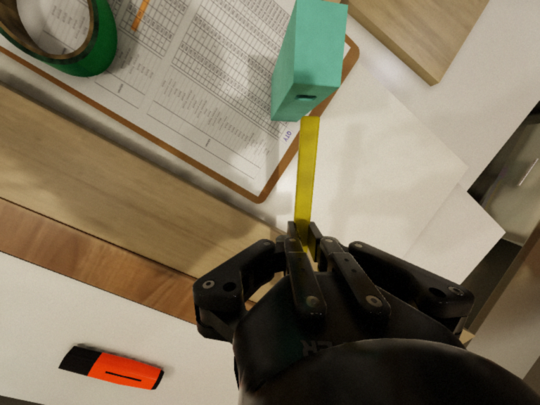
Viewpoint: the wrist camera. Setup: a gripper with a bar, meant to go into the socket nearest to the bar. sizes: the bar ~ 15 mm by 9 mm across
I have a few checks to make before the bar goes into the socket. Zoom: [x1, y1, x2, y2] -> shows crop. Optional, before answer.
[250, 60, 370, 180]
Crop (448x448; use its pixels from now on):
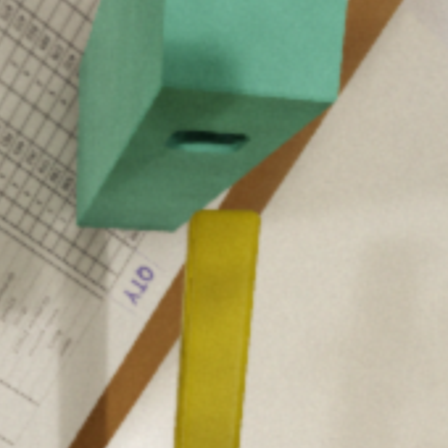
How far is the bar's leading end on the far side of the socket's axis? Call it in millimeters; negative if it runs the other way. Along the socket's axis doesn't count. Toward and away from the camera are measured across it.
+1.8
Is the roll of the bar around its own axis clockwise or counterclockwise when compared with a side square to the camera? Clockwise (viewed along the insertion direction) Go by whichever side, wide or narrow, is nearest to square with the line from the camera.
Clockwise
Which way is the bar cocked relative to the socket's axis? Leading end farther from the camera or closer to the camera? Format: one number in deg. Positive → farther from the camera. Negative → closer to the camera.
-3
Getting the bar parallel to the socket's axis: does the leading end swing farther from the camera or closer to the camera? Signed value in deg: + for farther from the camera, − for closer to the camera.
+3
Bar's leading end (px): [224, 212]
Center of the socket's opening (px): [206, 142]
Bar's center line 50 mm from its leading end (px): [206, 441]
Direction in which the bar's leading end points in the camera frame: [0.02, -0.96, -0.27]
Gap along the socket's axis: 13.4 mm
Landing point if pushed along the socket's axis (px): [228, 144]
